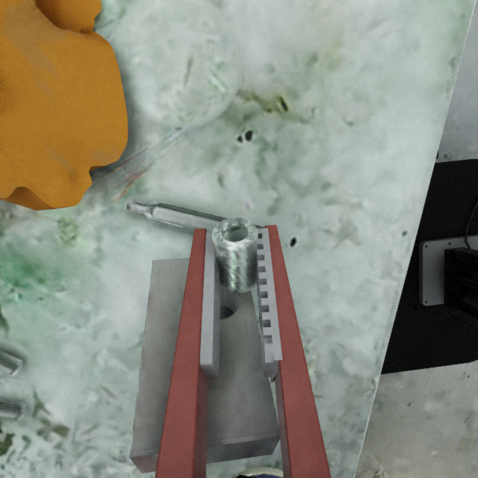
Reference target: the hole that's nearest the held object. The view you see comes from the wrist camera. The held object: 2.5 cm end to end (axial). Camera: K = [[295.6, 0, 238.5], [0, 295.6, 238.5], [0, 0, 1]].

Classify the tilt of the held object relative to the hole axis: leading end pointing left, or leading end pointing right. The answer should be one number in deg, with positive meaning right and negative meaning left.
6
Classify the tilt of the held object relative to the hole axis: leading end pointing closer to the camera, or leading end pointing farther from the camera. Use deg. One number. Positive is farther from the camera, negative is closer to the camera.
7
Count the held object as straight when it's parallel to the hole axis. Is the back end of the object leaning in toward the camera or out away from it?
toward
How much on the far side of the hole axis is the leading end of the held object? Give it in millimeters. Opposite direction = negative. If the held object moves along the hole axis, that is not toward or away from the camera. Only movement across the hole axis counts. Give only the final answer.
1
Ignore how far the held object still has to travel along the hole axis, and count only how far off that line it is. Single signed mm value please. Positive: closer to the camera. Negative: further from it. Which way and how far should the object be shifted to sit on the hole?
1
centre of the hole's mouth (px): (215, 301)
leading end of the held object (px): (238, 279)
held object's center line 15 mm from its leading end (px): (236, 253)
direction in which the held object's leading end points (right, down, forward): [0.05, 0.66, 0.75]
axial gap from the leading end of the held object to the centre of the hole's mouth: 13 mm
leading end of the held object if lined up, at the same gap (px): (215, 279)
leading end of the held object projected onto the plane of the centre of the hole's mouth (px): (237, 300)
